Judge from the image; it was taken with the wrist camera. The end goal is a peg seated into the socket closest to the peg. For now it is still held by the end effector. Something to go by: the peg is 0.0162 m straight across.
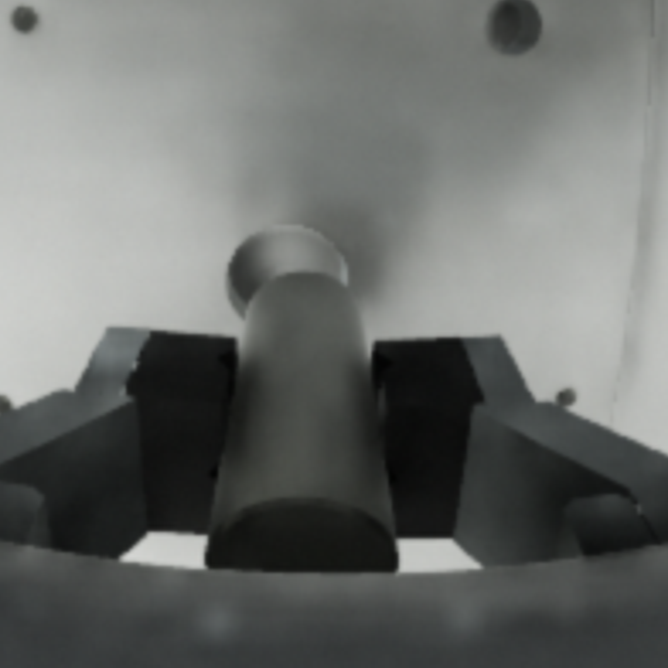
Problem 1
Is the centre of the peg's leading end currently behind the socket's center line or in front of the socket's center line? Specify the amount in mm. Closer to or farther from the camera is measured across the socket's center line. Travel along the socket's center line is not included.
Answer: 3.8 mm behind

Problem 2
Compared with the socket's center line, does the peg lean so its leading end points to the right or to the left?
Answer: Right

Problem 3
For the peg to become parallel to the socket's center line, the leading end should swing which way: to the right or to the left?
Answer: Left

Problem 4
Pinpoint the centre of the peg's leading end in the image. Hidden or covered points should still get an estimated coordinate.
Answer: (304, 322)

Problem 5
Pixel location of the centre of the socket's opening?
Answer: (287, 282)

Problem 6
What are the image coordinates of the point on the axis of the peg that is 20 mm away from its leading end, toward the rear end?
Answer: (303, 397)

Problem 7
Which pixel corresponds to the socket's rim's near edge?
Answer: (278, 226)

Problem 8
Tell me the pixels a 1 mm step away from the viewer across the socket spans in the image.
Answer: 6.3

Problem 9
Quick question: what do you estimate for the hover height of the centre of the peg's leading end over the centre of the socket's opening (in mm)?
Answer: 6.6

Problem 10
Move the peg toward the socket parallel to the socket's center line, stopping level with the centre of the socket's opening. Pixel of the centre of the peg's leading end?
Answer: (301, 303)

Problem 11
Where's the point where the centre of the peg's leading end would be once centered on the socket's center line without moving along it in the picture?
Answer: (289, 299)

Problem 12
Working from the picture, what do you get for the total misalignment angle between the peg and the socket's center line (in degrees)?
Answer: 5
